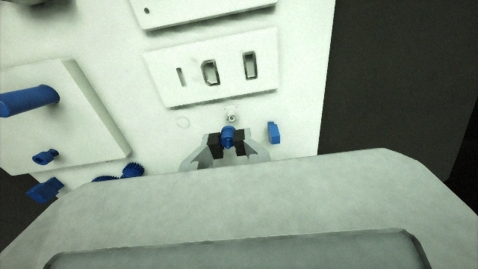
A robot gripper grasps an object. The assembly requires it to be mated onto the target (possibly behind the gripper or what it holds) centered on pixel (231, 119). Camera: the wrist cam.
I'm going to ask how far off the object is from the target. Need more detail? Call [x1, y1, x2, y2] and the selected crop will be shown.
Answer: [180, 70, 280, 170]
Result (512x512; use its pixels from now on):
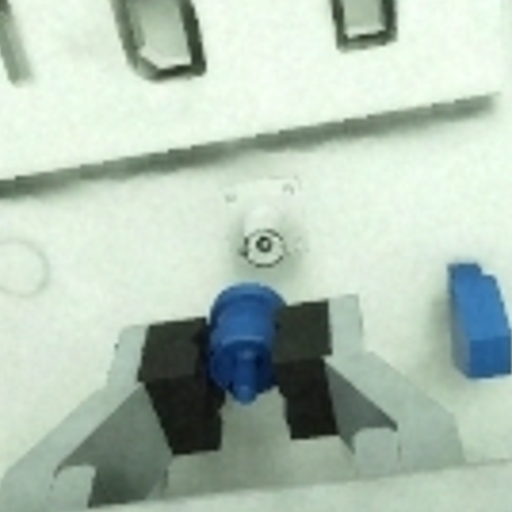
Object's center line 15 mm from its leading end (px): [246, 367]
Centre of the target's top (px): [264, 249]
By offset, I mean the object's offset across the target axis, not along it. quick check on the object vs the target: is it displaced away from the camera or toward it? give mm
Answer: away from the camera, 6.1 mm
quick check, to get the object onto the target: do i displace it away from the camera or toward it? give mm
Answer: toward the camera, 6.1 mm
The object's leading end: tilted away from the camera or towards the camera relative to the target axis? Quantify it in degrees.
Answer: 8° towards
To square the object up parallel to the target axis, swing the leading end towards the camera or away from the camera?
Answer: Away
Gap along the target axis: 15.8 mm
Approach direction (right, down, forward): [-0.03, -0.50, 0.87]
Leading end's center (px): [250, 313]
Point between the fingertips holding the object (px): [249, 334]
